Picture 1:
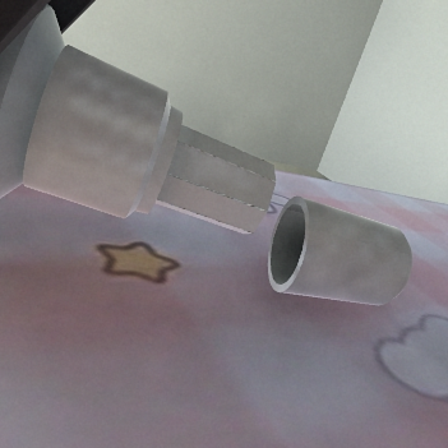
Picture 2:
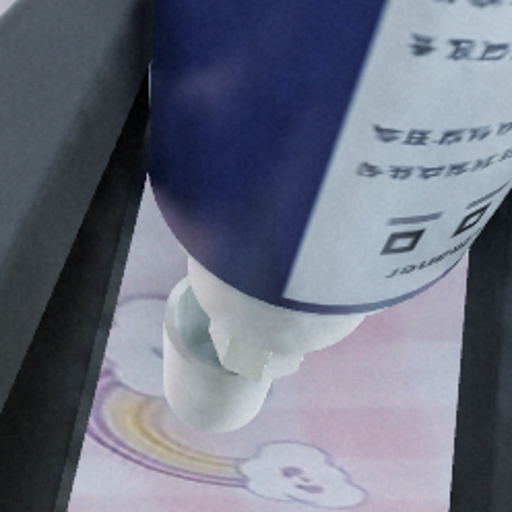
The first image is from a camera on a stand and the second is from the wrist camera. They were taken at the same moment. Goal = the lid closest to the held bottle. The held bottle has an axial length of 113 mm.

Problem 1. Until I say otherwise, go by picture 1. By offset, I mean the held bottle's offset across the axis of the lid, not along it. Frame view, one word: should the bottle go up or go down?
down

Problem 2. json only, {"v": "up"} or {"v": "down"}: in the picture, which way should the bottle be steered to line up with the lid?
{"v": "down"}

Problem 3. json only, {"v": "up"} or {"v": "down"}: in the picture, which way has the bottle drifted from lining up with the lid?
{"v": "up"}

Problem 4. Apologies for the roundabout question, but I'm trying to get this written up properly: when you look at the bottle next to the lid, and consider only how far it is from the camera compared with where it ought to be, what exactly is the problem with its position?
It's too far from the camera

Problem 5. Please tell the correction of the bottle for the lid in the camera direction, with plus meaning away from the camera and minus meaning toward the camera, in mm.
-2.3 mm

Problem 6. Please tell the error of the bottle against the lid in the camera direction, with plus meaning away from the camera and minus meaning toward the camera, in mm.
+2.3 mm

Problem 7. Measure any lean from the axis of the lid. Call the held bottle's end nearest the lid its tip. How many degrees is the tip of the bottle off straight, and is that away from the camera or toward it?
2°, away from the camera

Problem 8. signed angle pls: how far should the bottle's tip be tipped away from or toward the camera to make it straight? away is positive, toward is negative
-2°

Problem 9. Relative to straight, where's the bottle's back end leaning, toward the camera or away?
It's leaning toward the camera.

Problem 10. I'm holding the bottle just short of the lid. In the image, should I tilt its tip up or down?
Up

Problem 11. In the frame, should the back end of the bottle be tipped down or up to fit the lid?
down

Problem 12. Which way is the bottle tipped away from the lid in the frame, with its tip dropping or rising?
dropping
